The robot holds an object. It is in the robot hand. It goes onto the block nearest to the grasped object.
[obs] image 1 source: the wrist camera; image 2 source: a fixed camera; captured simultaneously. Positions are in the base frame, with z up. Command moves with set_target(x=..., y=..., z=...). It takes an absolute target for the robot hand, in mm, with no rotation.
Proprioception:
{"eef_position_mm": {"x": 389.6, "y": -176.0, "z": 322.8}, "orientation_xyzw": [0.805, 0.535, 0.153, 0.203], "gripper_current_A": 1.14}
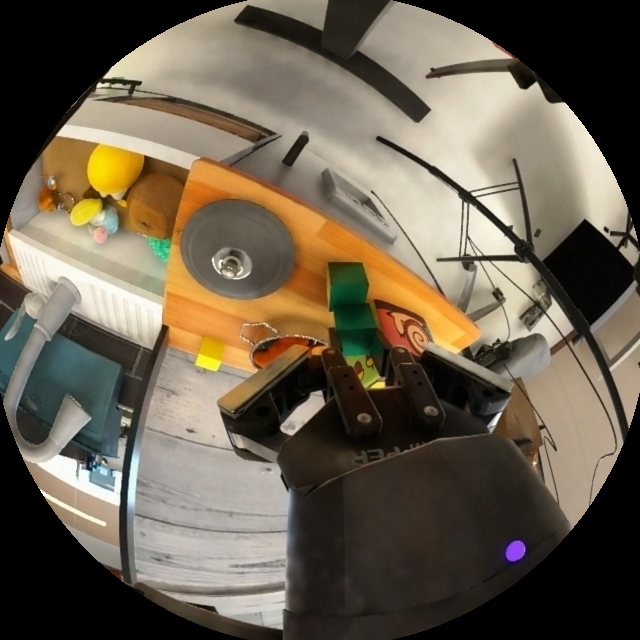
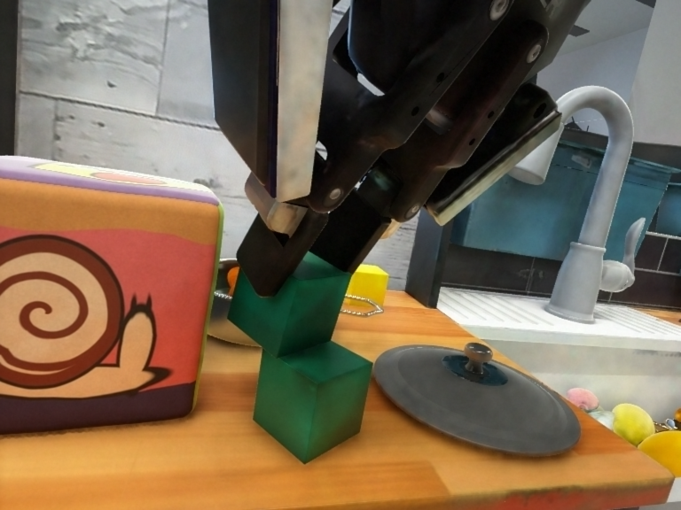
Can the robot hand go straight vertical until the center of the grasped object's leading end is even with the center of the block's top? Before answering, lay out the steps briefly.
Now at {"x": 389.6, "y": -176.0, "z": 322.8}
Move by {"x": 0.0, "y": 0.0, "z": -3.1}
x: 389.6 + 0.0 = 389.6
y: -176.0 + 0.0 = -176.0
z: 322.8 - 3.1 = 319.7
Final answer: set_target(x=389.6, y=-176.0, z=319.7)

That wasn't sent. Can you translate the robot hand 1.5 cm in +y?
set_target(x=389.6, y=-161.0, z=322.8)
